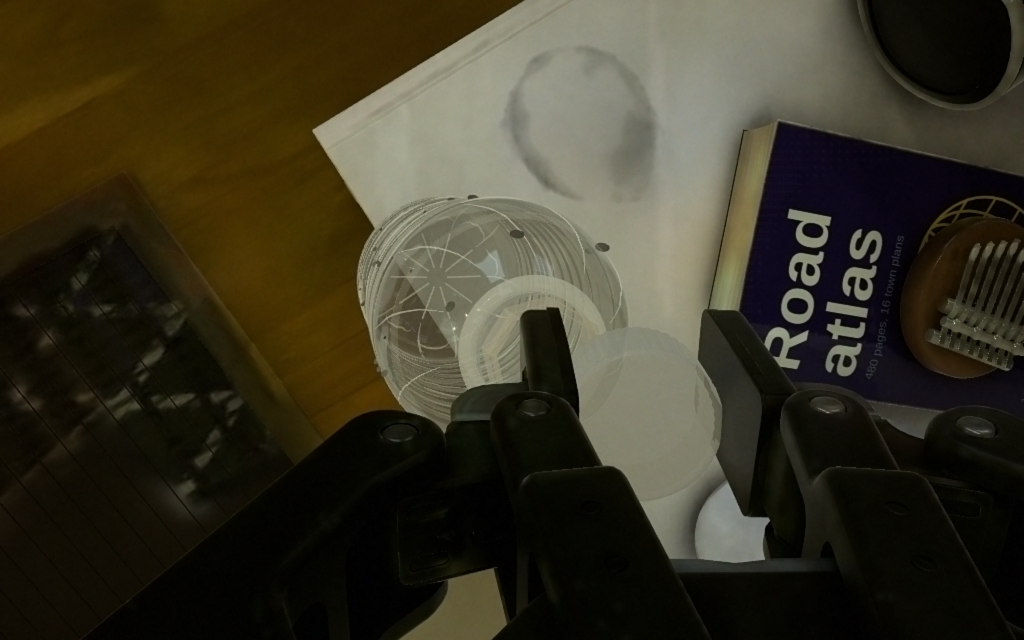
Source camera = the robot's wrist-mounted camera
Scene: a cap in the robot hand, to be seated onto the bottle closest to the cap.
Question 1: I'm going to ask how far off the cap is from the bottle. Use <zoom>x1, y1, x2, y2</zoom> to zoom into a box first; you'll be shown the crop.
<zoom>440, 190, 800, 550</zoom>
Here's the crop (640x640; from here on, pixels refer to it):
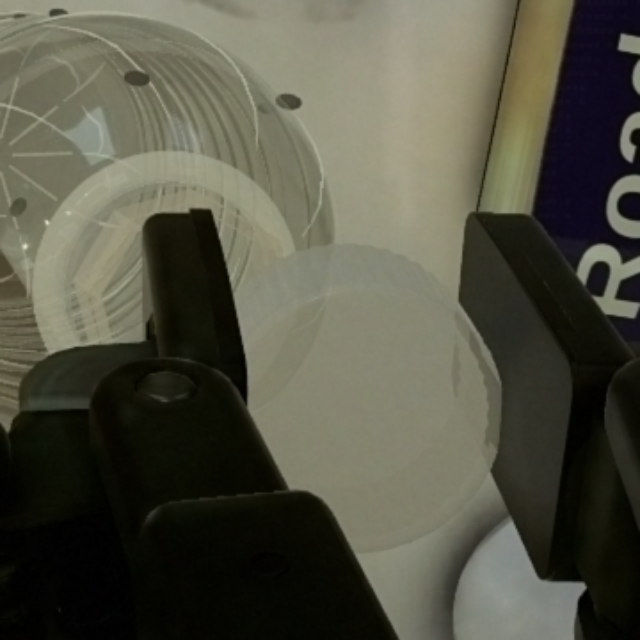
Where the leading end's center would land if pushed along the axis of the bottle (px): (305, 352)
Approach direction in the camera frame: [-0.20, -0.14, 0.97]
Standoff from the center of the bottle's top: 1.14 cm
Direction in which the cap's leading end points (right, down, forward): [-0.02, -0.26, 0.96]

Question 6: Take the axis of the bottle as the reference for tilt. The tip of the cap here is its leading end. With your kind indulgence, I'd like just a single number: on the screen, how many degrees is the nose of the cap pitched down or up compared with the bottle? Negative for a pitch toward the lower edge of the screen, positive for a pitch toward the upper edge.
+7°

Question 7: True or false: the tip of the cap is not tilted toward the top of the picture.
False
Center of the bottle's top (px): (193, 306)

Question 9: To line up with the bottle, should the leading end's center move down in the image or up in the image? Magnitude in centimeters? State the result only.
Up, 0.58 cm

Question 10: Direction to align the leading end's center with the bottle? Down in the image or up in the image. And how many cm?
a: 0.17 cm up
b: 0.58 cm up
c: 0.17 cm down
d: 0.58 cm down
b
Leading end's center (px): (339, 375)
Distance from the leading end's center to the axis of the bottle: 1.42 cm
